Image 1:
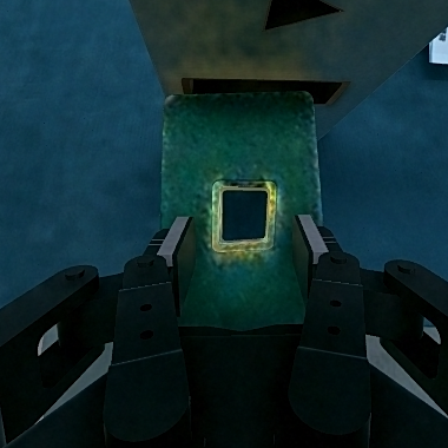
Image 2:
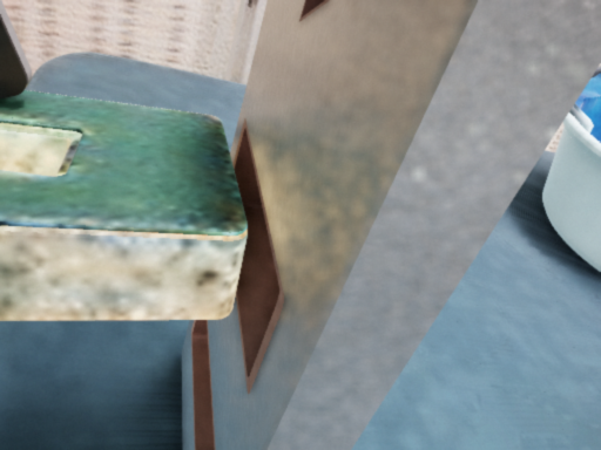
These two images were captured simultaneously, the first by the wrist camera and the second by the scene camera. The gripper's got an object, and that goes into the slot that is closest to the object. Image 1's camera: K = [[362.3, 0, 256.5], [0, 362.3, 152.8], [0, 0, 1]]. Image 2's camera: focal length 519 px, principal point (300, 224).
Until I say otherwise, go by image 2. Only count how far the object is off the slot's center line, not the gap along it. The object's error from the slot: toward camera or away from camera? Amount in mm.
Away from camera, 9.3 mm.
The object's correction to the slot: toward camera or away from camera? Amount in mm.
Toward camera, 9.3 mm.
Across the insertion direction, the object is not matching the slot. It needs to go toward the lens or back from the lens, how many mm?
Toward the lens, 9.3 mm.
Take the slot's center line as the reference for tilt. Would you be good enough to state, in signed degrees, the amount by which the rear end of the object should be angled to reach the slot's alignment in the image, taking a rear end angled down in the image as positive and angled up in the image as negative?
-3°
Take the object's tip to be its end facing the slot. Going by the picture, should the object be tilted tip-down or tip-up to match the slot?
tip-down
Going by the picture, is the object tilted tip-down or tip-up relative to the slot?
tip-up
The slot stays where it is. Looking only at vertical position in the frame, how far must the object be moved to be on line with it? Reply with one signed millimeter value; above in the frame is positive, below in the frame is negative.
-8.1 mm
